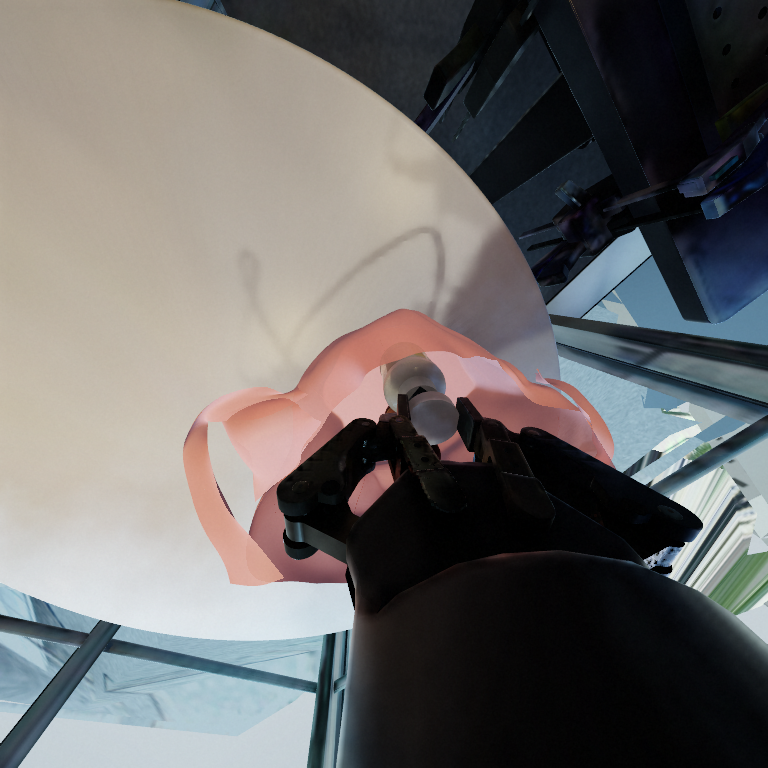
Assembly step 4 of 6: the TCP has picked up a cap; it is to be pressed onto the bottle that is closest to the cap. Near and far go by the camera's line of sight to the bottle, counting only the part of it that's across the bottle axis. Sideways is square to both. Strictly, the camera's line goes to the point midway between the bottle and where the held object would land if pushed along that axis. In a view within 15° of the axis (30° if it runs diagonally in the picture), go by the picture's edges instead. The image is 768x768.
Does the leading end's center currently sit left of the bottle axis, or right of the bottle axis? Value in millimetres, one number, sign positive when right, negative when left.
1.5

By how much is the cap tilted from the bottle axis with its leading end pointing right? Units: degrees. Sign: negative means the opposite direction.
3

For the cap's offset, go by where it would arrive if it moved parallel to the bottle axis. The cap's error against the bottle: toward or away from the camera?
Away

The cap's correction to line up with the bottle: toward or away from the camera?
Toward
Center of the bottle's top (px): (421, 403)
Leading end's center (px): (429, 414)
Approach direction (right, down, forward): [-0.07, -0.40, 0.91]
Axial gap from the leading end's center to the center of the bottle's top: 8.3 mm
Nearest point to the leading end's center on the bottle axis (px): (424, 408)
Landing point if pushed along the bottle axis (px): (426, 408)
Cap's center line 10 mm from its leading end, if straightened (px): (432, 421)
